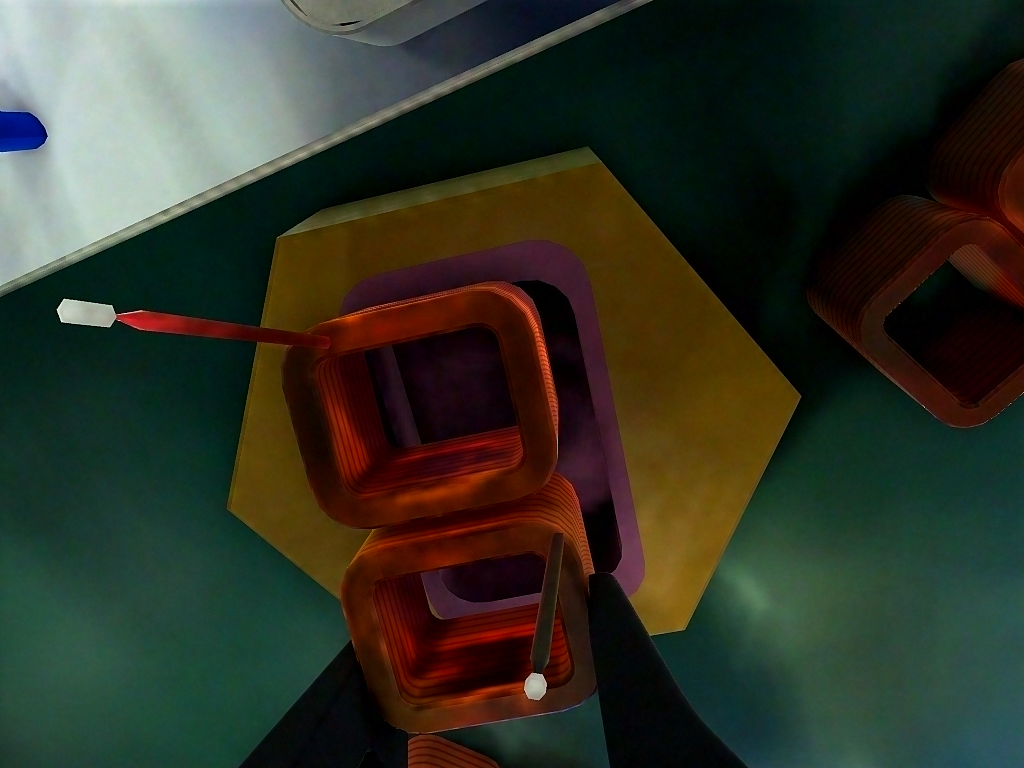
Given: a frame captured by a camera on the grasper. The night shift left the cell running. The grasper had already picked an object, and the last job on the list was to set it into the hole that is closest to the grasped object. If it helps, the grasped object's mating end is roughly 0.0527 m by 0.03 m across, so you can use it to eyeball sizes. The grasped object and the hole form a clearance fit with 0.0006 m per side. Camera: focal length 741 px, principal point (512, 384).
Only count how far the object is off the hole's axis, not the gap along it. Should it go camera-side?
No.
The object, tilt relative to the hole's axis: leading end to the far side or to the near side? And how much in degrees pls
Far side, 11°
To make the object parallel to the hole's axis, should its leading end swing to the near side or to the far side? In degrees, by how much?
Near side, 11°
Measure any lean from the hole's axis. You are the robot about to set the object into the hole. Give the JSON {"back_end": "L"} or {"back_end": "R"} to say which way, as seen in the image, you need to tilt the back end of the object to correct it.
{"back_end": "R"}
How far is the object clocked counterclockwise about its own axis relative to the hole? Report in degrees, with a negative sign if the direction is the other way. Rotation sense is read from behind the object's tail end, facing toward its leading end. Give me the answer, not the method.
0
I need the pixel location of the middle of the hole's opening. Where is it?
(502, 456)
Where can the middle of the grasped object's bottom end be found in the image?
(469, 470)
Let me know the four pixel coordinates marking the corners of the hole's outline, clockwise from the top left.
(356, 316), (565, 271), (628, 577), (450, 608)
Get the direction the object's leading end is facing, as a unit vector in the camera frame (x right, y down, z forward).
[0.07, -0.18, 0.98]
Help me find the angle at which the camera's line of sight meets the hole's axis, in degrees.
28°
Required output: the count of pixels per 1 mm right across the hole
6.4
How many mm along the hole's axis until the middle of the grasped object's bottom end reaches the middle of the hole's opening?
7.4 mm
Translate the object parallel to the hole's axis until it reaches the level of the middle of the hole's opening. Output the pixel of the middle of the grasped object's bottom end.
(472, 447)
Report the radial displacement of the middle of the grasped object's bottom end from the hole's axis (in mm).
4.9 mm
